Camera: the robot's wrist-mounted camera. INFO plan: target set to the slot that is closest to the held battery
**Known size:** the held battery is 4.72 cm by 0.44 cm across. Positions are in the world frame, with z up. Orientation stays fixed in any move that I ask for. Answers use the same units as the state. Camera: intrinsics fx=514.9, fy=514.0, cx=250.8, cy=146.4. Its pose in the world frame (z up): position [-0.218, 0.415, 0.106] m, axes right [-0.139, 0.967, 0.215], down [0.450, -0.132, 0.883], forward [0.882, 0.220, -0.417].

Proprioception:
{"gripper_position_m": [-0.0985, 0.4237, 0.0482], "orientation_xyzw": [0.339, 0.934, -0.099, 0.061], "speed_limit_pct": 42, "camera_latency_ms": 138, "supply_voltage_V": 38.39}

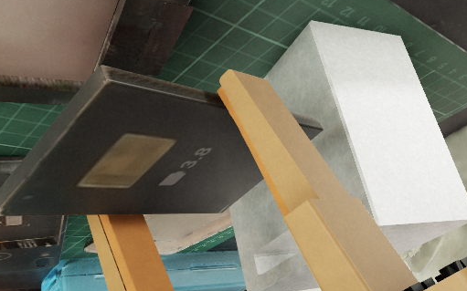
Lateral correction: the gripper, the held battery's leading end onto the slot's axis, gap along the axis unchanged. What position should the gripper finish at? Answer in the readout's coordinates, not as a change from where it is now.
[-0.0758, 0.4159, 0.0658]
